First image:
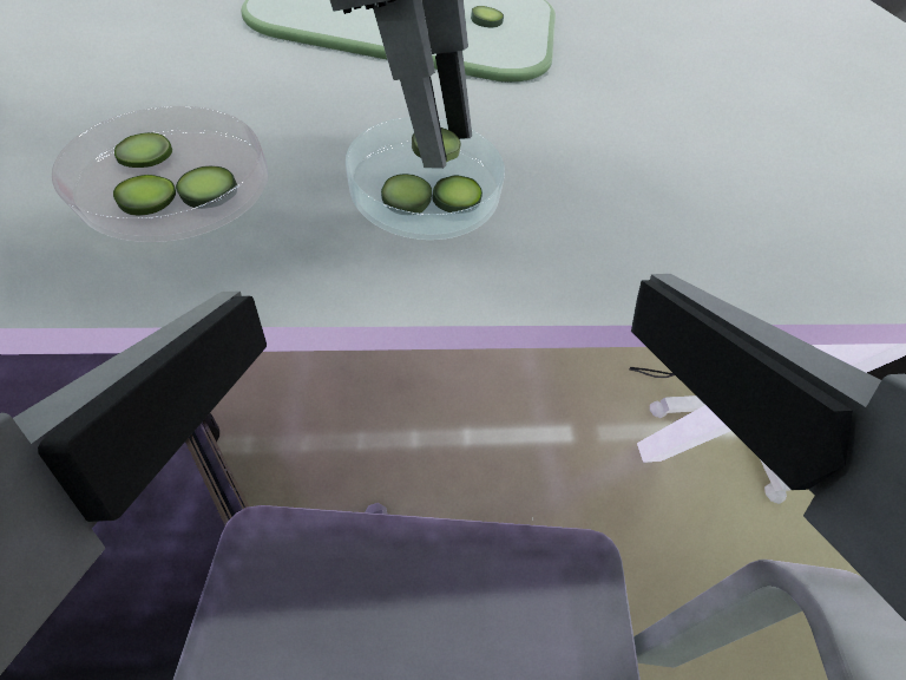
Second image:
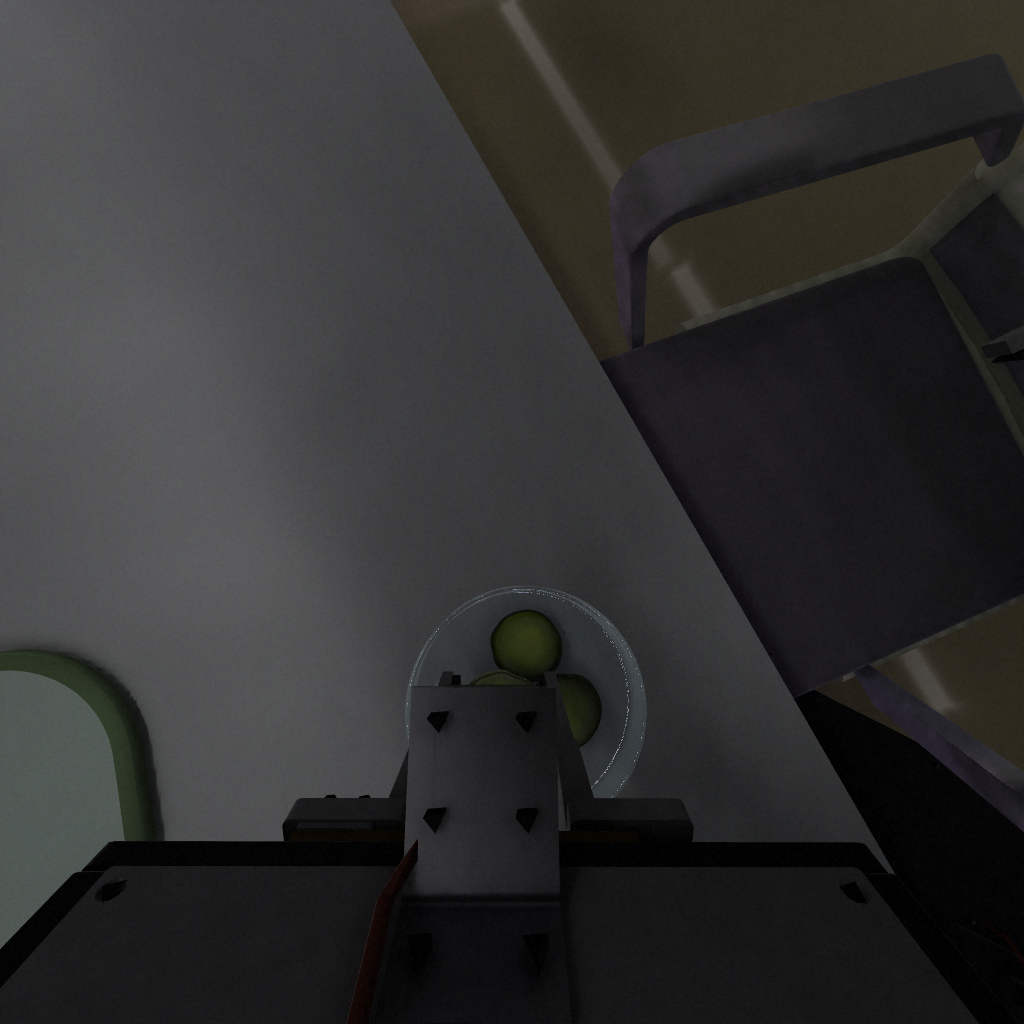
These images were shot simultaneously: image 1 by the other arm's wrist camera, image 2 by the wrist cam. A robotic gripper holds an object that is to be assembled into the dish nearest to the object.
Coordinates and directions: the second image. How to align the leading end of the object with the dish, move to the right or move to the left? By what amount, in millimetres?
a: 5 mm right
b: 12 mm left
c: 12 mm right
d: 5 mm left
c

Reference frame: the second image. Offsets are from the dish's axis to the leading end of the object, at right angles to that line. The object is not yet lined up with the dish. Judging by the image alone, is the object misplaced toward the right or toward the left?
Toward the left

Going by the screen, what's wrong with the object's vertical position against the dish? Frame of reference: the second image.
It's high

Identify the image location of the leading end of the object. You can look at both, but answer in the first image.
(436, 148)

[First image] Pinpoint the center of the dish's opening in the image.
(426, 160)

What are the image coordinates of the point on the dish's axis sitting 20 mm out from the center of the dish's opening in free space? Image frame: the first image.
(427, 128)

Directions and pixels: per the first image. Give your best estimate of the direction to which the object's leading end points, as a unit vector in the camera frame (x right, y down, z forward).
[-0.14, 0.55, 0.82]

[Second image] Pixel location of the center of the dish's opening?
(527, 709)

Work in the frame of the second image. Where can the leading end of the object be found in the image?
(498, 708)

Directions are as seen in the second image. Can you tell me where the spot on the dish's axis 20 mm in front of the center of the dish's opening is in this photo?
(533, 724)

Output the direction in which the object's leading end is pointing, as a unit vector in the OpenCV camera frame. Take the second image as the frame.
[0.00, 0.16, 0.99]

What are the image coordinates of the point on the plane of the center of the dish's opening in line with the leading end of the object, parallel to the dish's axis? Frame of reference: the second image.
(498, 707)

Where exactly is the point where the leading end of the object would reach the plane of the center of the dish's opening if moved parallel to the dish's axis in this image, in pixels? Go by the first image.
(436, 151)

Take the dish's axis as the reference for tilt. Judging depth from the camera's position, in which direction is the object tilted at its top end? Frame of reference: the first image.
Away from the camera's position

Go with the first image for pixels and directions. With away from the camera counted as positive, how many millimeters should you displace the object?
-10 mm

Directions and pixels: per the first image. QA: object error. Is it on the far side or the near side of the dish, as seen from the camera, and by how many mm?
Far side, 10 mm

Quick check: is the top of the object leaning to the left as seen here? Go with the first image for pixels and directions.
No.
